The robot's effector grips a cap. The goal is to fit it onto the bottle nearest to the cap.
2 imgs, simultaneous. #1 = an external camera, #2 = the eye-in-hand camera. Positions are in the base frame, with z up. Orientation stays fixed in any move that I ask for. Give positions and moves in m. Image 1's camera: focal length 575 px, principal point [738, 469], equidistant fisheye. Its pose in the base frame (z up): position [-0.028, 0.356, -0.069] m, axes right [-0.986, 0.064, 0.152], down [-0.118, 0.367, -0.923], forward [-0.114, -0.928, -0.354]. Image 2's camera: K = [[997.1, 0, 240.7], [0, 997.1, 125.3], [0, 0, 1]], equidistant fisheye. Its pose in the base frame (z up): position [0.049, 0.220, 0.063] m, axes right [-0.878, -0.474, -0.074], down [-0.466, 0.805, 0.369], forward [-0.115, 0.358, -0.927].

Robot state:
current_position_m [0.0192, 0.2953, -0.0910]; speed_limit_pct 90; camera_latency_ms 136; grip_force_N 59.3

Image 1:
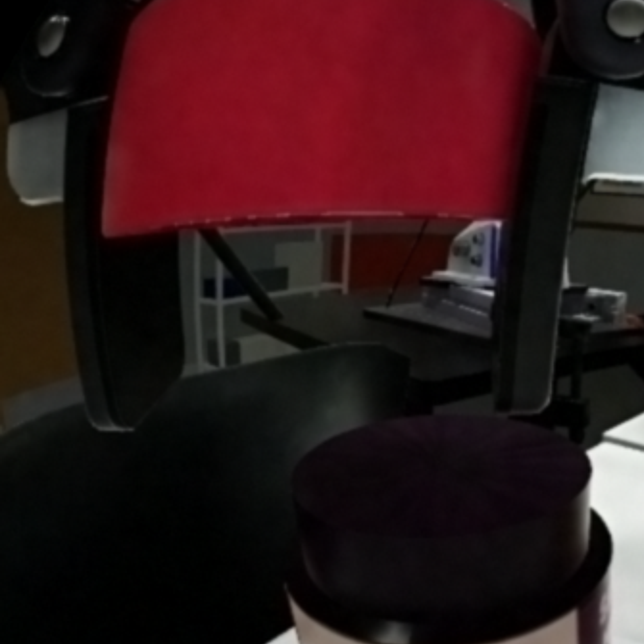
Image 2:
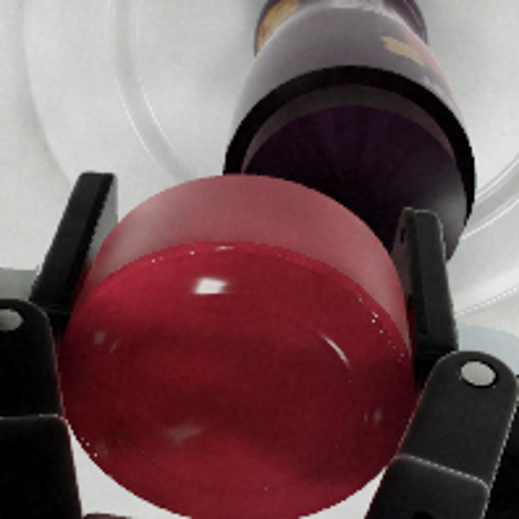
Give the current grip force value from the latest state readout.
59.3 N

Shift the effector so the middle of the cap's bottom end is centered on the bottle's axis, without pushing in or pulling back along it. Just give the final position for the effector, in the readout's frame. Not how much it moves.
[0.0054, 0.2846, -0.0910]

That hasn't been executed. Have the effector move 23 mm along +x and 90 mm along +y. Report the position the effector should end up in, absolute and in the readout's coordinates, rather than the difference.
[0.0422, 0.3853, -0.0910]
